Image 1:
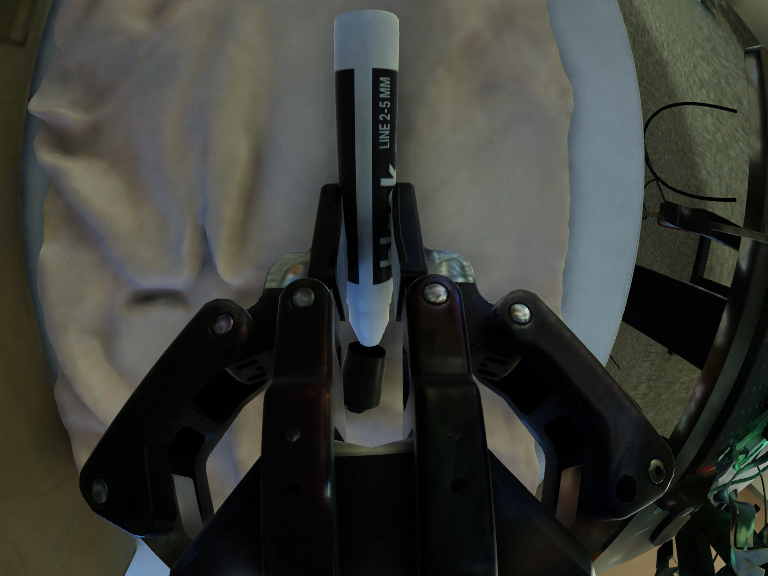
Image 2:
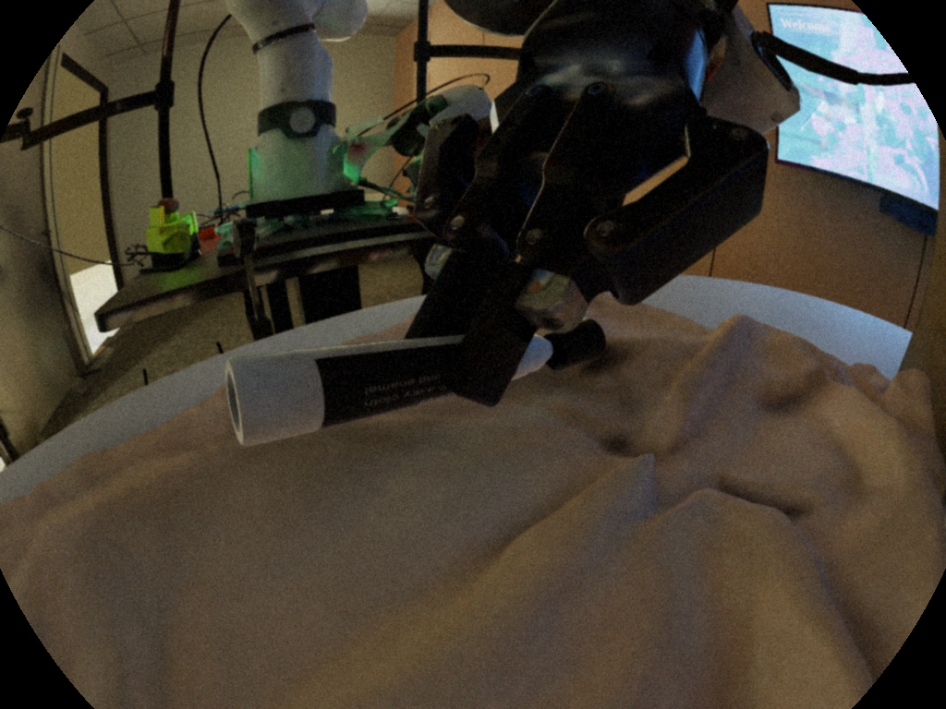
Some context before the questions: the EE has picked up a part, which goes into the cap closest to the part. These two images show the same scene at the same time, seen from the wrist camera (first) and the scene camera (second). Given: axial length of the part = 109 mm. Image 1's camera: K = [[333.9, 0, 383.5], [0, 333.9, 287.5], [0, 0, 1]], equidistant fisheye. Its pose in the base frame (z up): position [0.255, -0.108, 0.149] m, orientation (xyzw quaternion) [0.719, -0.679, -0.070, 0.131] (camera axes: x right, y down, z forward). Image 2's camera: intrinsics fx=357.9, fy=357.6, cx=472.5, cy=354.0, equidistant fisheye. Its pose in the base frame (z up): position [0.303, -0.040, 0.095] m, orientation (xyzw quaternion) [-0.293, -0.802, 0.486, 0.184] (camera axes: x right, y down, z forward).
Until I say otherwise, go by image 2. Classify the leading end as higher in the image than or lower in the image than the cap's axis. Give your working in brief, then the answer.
Leading end at (544, 349), cap at (553, 352)
Gap along the axis ≈ 5.5 mm
Pushed straight in, it lands at (554, 346)
Its miss has a component of 5.4 px toward the top of the picture
Scale that way ≈ 2.49 px/mm
Offset = 5.4 / 2.49 = 2.2 mm
Final answer: Higher
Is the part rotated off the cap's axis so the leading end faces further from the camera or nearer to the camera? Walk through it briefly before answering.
If it were straight, the part would be seen about 49° from end-on
It's seen about 32° from end-on
Its back end leans 49 - 32 = 17° nearer to the camera, so its leading end points further from the camera
Final answer: Further
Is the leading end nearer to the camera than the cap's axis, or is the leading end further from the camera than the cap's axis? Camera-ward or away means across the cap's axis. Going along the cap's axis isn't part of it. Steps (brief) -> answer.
Image 2: leading end at (544, 349), cap at (553, 352)
Image 1: leading end at (369, 339), cap at (367, 349)
Let g be the gap along the axis, d the offset away from image 2's camera, and s the offset downward in image 2
s ≈ -2.2 mm
In image 2 it looks 3.0 mm out along the axis: 0.75 g + 0.67 d + 0.01 s = 3.0
In image 1 it looks 0.3 mm across the axis (right is positive): 0.73 d - 0.68 s = 0.3
Solving: g = 5.5 mm, d = -1.6 mm
Final answer: Nearer
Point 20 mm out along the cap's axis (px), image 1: (376, 302)
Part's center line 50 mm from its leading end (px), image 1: (367, 211)
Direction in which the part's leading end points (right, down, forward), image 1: [-0.01, 0.87, 0.50]
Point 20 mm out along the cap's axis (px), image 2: (515, 365)
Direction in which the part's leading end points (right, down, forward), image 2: [0.68, -0.10, 0.72]
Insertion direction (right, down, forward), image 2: [0.83, -0.25, 0.49]
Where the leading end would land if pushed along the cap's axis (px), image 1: (367, 352)
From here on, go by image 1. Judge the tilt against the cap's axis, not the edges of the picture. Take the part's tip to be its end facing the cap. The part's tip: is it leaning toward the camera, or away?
away
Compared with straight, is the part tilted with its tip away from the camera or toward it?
It's tilted with its tip away from the camera.
